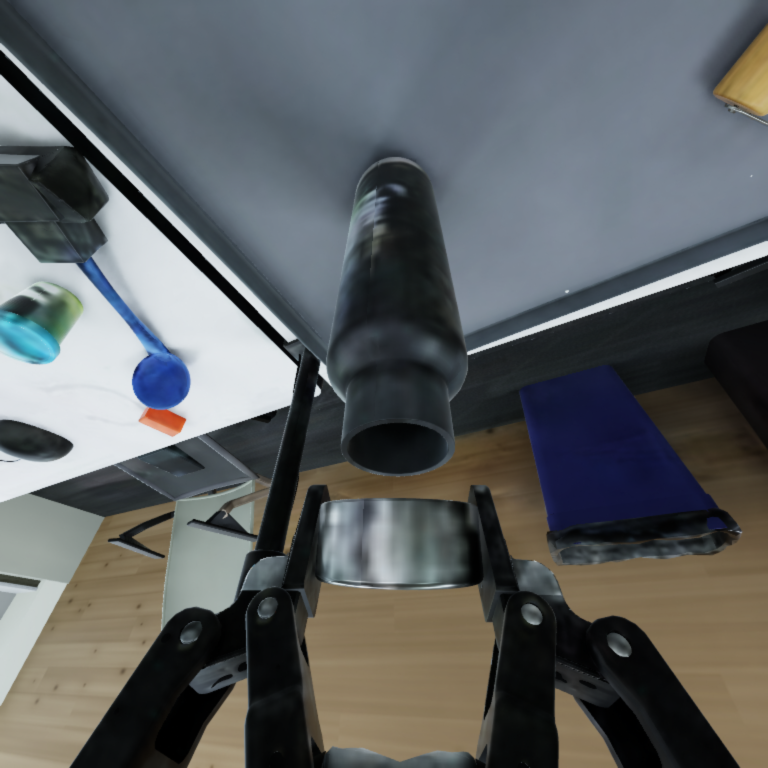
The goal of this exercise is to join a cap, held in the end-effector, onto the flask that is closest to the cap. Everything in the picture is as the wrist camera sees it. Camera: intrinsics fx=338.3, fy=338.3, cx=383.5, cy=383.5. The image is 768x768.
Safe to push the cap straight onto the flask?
No. Tilt the cap's back end 16° toward the viewer, pivoting on its leading end. Shift the cap 4 mm away from the viewer. Then guide it straight on.
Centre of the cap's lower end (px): (398, 505)
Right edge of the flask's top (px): (455, 450)
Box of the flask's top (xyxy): [340, 418, 455, 476]
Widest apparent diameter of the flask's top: 115 px
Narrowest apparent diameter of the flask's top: 58 px
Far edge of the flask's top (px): (398, 477)
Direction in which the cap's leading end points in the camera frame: [0.01, -0.91, 0.41]
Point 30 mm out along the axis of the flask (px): (398, 524)
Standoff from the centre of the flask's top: 24 mm
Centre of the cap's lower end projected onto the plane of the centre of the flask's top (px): (397, 447)
